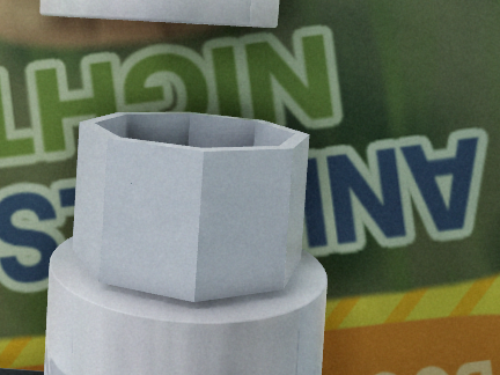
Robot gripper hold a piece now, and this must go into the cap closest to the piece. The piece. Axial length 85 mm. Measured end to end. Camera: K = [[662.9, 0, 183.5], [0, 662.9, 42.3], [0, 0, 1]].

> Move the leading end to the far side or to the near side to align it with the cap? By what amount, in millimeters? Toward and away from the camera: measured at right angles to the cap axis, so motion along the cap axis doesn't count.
Unclear from this view: somewhere between 6 mm to the far side and 26 mm to the far side. A closer look or another angle would help.

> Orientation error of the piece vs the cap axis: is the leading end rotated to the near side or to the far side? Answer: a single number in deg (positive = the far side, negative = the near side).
0.0

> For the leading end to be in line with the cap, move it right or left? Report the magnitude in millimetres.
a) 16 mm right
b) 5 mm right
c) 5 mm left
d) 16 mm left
c

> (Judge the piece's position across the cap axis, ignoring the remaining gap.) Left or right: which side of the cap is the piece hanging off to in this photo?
right
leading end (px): [195, 127]
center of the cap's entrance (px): [159, 21]
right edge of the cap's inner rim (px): [262, 27]
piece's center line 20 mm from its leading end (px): [184, 316]
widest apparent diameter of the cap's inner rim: 206 px
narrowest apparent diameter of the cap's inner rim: 0 px
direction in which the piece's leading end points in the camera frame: [0.06, -1.00, -0.03]
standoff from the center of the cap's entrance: 11 mm
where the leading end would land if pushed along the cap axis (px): [201, 23]
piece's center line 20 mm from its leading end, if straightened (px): [185, 316]
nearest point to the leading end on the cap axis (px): [154, 109]
